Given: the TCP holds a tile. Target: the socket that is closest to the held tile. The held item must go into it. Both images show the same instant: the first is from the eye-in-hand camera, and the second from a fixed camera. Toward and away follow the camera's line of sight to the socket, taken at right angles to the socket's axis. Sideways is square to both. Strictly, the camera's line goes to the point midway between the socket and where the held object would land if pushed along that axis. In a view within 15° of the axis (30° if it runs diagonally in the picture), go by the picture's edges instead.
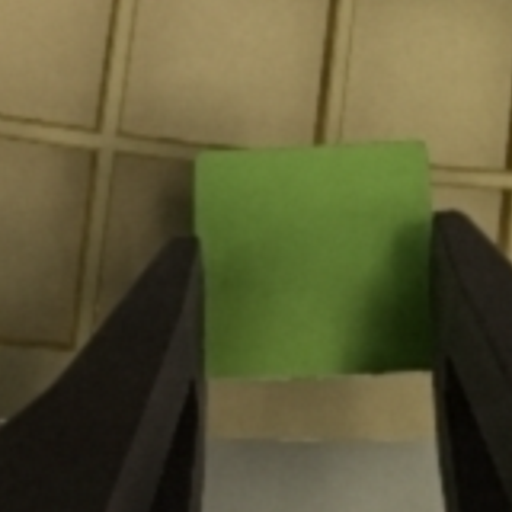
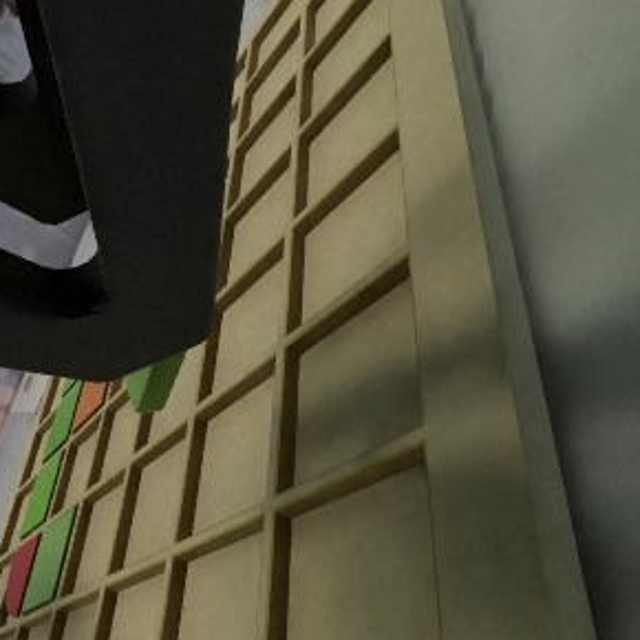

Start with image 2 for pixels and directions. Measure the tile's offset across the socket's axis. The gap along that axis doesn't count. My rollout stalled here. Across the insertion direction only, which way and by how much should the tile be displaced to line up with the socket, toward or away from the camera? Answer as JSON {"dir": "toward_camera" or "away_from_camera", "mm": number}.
{"dir": "toward_camera", "mm": 7}
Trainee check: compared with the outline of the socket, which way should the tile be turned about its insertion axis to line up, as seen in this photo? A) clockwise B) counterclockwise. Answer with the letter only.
A
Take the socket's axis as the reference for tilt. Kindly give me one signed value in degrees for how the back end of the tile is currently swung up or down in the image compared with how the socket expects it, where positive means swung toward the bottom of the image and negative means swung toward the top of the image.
+27°
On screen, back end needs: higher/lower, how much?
Higher, 27°
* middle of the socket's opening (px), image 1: (207,264)
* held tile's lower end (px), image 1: (315,264)
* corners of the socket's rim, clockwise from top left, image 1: (117,154), (318,176), (294,364), (92,350)
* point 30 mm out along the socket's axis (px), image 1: (277,309)
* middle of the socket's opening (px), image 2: (339,378)
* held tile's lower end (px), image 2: (158,278)
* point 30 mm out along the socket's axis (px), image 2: (146,271)
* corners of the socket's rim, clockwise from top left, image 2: (284,347), (407,255), (420,424), (275,494)
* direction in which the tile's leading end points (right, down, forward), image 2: [0.88, -0.12, 0.45]
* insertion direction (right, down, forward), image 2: [0.80, 0.36, 0.48]
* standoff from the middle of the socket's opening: 27 mm
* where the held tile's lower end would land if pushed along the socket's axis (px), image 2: (317,366)
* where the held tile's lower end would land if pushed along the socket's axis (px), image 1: (247,232)
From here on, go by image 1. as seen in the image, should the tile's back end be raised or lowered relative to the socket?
it should be lowered.
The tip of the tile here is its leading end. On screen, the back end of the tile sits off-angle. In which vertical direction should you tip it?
Down
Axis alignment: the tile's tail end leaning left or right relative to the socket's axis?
left
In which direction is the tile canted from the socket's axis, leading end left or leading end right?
right
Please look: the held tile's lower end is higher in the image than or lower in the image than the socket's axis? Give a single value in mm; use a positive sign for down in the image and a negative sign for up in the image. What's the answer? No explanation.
-4
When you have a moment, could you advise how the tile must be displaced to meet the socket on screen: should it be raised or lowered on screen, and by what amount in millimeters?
Lowered, 4 mm
